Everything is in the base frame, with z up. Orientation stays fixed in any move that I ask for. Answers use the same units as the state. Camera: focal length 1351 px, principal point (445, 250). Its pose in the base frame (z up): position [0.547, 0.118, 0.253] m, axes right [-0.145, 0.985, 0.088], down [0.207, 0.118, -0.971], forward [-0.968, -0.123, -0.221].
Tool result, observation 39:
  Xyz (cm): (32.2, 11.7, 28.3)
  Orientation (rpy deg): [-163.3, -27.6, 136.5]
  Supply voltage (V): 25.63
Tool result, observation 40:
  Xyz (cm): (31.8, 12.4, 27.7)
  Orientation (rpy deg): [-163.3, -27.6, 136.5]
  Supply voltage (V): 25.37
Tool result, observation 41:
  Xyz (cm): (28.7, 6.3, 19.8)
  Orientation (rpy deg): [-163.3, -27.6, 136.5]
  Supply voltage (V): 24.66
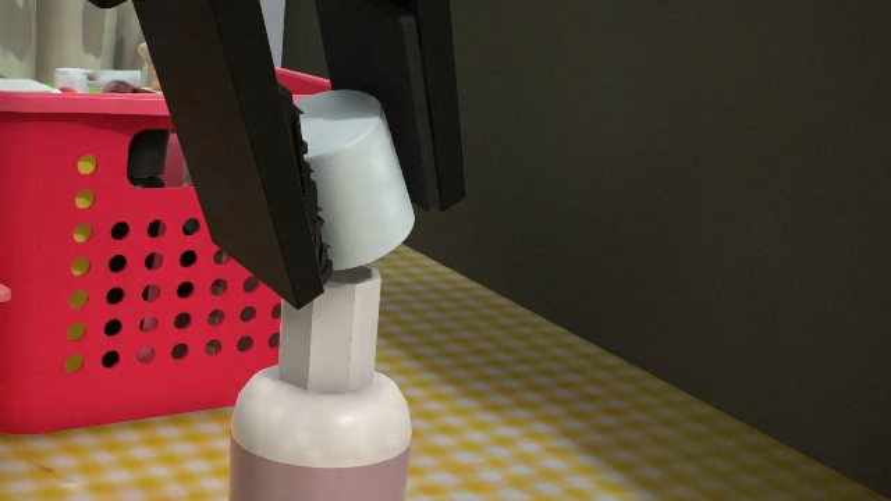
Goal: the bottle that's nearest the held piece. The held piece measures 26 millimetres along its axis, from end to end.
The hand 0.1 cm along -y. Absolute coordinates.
(28.7, 6.2, 19.8)
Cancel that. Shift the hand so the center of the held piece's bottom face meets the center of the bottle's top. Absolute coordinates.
(28.7, 5.9, 19.0)
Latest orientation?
[-163.3, -27.6, 136.5]
